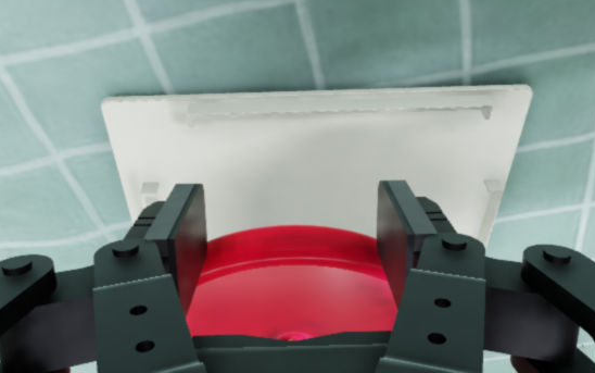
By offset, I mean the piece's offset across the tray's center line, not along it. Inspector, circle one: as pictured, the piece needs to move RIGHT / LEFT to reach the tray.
Right
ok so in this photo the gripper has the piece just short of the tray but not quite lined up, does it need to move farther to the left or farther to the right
farther to the right
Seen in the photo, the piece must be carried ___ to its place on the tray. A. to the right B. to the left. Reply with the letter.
A
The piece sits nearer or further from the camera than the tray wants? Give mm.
Further, 12.7 mm.
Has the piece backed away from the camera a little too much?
Yes
